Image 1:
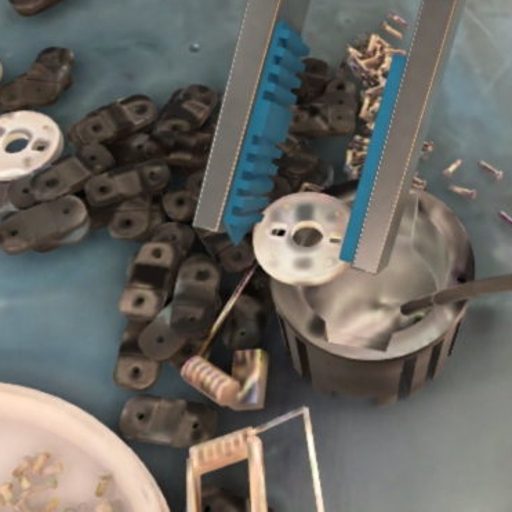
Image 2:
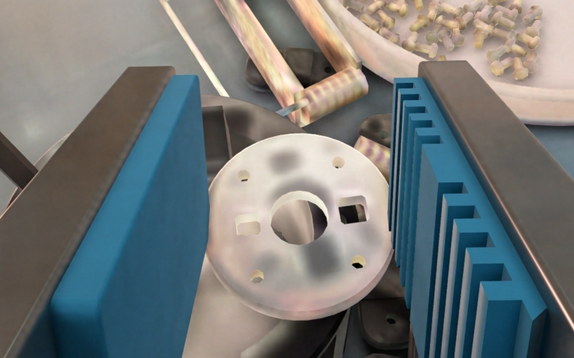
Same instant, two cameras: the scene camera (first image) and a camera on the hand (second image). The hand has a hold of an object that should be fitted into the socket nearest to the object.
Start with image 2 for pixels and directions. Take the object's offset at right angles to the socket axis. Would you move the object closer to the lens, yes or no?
No

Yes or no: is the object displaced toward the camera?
Yes

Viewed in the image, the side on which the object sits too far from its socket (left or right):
Right

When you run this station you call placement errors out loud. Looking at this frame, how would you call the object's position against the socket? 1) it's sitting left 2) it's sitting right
2

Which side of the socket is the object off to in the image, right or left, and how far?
Right, 17 mm

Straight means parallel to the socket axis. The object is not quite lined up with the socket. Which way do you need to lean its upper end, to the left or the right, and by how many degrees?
To the right, 1.6°

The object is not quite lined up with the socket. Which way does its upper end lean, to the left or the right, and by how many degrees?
To the left, 1.6°

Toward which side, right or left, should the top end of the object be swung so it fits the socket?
right

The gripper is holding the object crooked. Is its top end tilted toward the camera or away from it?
toward

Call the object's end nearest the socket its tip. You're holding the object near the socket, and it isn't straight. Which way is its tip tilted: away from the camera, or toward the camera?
away

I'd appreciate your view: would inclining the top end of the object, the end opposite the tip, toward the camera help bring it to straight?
No
